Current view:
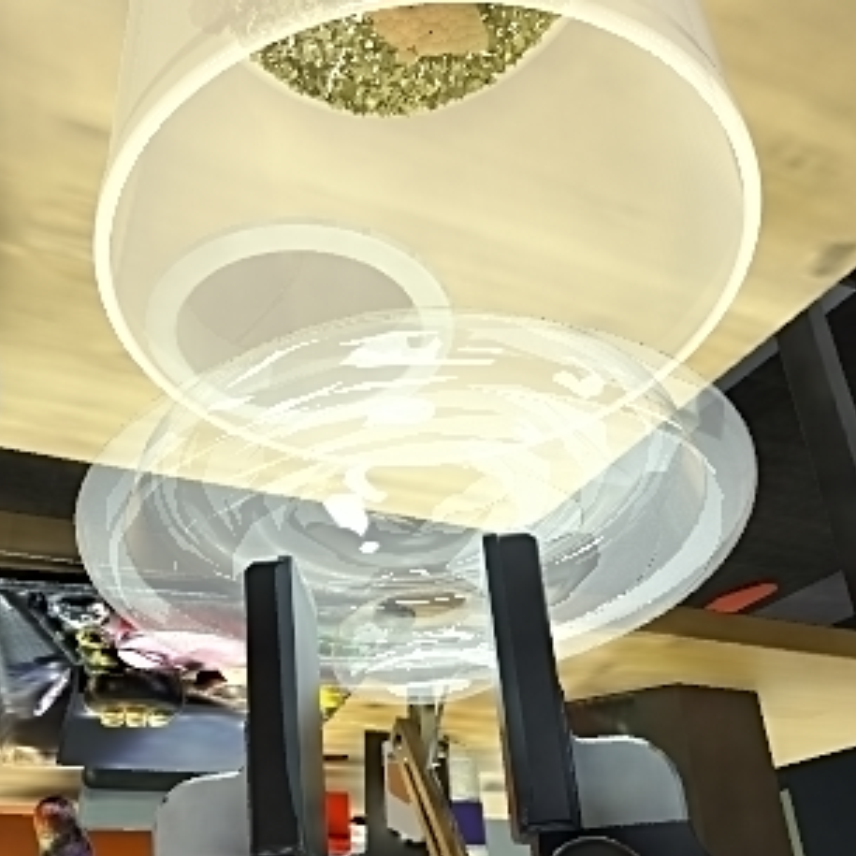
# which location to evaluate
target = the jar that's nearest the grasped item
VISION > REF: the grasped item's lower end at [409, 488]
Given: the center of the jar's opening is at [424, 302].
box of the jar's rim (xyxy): [108, 8, 746, 461]
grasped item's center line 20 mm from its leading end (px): [420, 610]
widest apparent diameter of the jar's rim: 640 px
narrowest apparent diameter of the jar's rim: 450 px
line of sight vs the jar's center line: 49°
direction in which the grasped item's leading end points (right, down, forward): [-0.06, -0.87, 0.48]
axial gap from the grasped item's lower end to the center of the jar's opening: 19 mm
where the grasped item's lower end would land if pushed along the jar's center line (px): [401, 380]
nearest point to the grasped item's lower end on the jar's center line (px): [434, 419]
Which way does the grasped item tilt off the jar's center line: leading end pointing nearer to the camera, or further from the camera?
further
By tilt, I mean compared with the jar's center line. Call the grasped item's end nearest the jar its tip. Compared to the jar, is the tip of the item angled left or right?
Left.
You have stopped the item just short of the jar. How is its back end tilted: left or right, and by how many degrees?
Right, 2°
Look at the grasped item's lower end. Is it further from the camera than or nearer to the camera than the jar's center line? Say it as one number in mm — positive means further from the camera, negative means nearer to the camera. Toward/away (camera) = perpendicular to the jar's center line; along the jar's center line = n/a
18
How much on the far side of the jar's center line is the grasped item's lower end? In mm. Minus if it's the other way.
18
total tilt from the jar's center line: 4°
